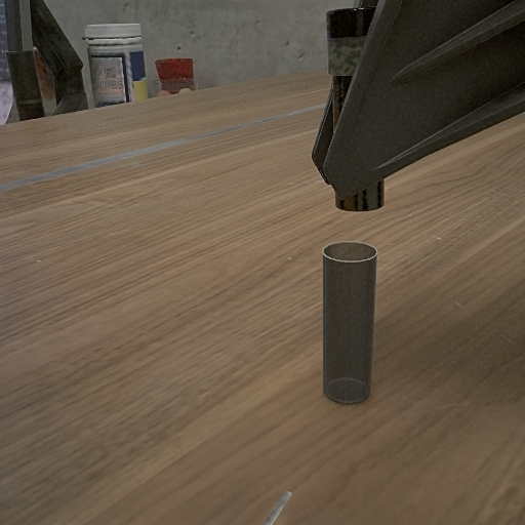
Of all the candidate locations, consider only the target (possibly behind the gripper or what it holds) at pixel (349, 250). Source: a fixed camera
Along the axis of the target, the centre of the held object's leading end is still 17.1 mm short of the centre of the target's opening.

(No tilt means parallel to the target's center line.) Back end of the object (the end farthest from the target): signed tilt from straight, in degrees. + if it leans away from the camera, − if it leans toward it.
3°
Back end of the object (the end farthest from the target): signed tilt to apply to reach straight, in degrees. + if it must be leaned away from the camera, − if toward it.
-3°
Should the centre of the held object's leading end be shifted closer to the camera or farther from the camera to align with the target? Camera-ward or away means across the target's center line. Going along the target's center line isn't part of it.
farther
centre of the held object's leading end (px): [359, 205]
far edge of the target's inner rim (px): [350, 241]
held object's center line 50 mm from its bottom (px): [357, 45]
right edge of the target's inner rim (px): [376, 251]
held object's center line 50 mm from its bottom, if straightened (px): [363, 45]
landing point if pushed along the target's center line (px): [358, 254]
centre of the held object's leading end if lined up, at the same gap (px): [350, 203]
